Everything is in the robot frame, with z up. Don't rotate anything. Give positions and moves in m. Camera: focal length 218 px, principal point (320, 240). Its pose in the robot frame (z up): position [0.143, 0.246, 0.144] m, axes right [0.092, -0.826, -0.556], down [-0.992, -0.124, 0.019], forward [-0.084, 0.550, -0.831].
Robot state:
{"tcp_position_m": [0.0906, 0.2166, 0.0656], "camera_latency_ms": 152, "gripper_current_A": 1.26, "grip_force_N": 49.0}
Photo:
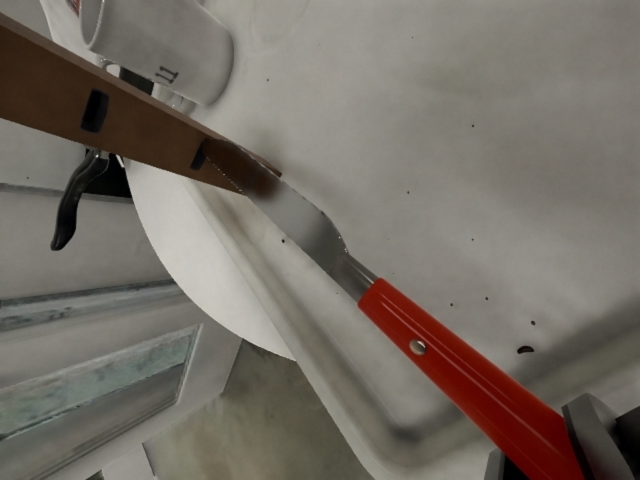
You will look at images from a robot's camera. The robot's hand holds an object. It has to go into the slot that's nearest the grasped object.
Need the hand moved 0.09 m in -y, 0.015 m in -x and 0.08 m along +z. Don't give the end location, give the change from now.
[-0.0150, -0.0900, 0.0800]
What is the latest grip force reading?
49.0 N
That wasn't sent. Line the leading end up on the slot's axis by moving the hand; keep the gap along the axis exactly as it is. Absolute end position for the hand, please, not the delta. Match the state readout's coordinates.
[0.0820, 0.2216, 0.0643]
